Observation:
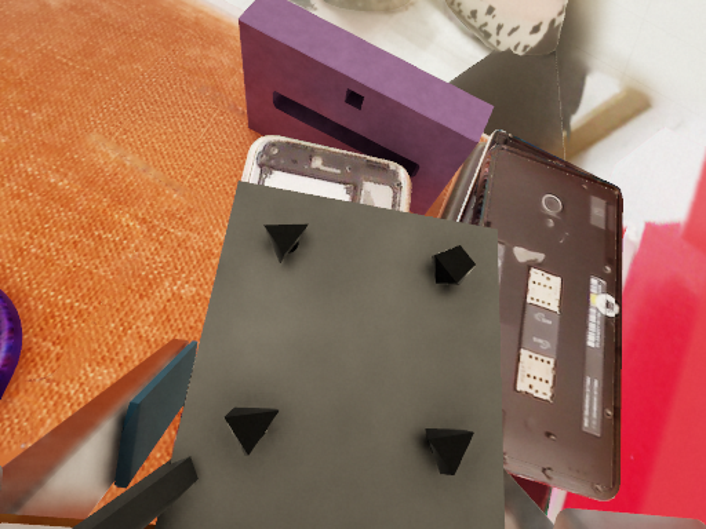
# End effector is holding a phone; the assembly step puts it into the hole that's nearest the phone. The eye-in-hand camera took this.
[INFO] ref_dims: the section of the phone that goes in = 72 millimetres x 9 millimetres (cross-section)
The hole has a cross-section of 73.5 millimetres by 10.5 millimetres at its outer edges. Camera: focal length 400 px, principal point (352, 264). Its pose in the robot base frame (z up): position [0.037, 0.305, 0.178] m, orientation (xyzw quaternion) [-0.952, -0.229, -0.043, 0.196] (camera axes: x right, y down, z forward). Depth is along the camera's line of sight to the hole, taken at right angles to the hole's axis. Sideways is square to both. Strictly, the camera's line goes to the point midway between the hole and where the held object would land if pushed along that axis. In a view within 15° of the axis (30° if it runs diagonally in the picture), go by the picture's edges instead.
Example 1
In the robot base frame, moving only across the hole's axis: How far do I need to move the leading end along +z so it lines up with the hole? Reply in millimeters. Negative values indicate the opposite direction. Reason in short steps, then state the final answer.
Move right ≈ -0.1 mm, along [0.98, 0.00, -0.21]
Move farther from the camera ≈ -2.1 mm, along [-0.21, 0.00, -0.98]
z: -0.1 × -0.21 + -2.1 × -0.98 = 2.1 mm
So: 2.1
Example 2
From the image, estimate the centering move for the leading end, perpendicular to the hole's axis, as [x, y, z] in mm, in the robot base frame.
[0.4, 0.0, 2.1]
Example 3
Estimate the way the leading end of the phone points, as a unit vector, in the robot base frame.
[-0.31, 0.95, 0.06]
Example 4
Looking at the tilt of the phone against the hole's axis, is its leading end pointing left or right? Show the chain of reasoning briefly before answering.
Leading end at (334, 152)
10 mm back along its center line: (331, 171)
If it were straight, that would be at (324, 168)
The difference has a component of 7.3 px right
At about 2.31 px/mm, that's 7.3 / 2.31 = 3.2 mm
Its rear end leans asin(3.2 / 10) = 19° that way, so its leading end points left
So: Left
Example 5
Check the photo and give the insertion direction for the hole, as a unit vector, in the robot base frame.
[0.00, 1.00, 0.00]
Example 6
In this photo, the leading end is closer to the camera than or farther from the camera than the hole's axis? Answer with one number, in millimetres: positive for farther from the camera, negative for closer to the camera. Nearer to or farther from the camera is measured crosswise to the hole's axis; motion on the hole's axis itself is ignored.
2.1
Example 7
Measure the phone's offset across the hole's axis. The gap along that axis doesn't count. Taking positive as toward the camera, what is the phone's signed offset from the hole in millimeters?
-2.1 mm
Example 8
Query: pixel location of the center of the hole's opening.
(345, 135)
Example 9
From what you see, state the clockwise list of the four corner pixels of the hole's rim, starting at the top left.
(272, 89), (421, 165), (413, 179), (272, 106)
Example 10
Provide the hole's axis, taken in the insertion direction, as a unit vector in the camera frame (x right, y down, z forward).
[0.42, -0.82, 0.39]
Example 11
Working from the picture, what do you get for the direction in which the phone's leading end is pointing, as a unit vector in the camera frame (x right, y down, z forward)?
[0.13, -0.94, 0.32]
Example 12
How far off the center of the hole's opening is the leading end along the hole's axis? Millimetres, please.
9.2 mm
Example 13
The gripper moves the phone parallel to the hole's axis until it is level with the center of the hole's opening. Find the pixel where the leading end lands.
(343, 138)
